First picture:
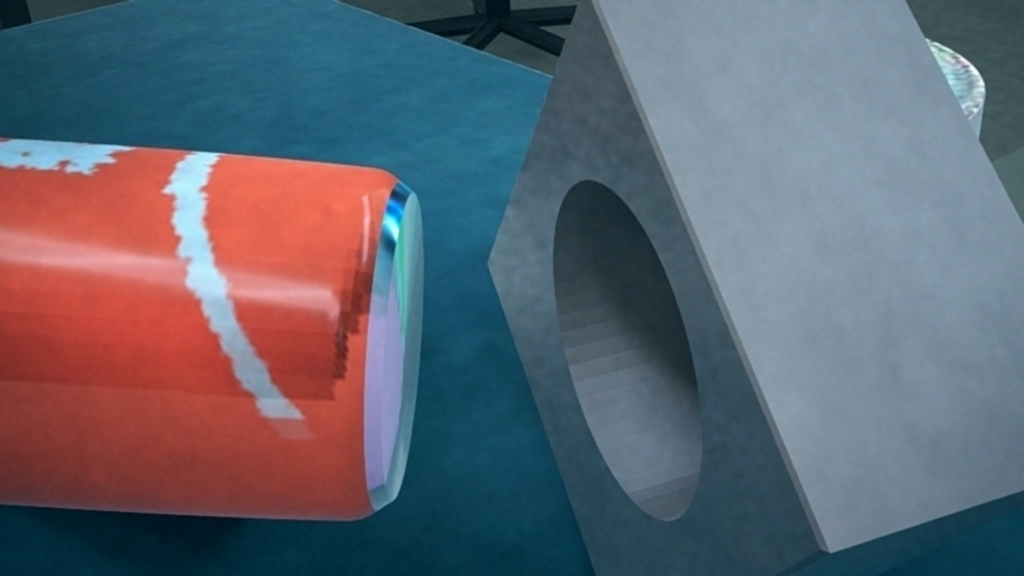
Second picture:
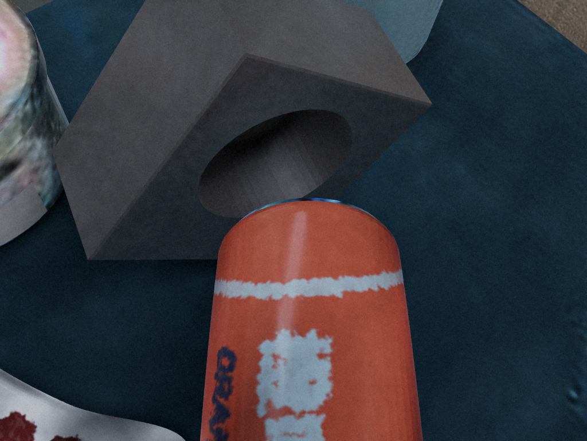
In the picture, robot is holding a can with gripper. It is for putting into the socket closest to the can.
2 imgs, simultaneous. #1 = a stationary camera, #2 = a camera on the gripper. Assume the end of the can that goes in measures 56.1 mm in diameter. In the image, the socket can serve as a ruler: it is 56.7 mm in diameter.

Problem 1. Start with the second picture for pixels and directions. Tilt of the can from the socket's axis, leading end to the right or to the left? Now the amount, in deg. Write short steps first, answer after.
Leading end at (308, 244)
50 mm back along its center line: (310, 402)
If it were straight, that would be at (383, 393)
The difference has a component of 67.6 px to the left
At about 3.69 px/mm, that's 67.6 / 3.69 = 18.3 mm
Its back end leans asin(18.3 / 50) = 21° that way, so its leading end points to the right
Answer: right, 21°
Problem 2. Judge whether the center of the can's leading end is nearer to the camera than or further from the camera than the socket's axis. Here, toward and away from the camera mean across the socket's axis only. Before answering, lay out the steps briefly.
The second picture: leading end at (308, 244), socket at (277, 167)
The first picture: leading end at (404, 345), socket at (619, 350)
Let g be the gap along the axis, d the offset away from the second picture's camera, and s the offset to the right in the second picture
s ≈ -2.2 mm
In the second picture it looks 25.2 mm out along the axis: 0.86 g + 0.5 d = 25.2
In the first picture it looks -9.1 mm across the axis (down is positive): 0.94 d + 0.35 s = -9.1
Solving: g = 34.5 mm, d = -8.9 mm
Answer: nearer
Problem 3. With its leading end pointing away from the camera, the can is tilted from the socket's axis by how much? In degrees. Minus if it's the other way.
+12
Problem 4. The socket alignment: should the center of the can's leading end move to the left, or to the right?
right
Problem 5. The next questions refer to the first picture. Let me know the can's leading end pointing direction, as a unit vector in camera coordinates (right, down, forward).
[1.00, 0.06, -0.03]
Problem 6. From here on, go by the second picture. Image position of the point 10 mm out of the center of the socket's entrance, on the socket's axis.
(288, 190)
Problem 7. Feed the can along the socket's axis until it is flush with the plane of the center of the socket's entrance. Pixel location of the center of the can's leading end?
(265, 158)
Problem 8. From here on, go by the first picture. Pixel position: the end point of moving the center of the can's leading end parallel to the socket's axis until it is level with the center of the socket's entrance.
(606, 296)
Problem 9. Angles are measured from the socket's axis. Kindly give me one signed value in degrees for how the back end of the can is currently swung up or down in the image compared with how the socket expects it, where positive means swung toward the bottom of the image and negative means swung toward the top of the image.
-18°
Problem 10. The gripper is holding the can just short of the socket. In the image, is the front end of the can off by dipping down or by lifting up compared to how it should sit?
down
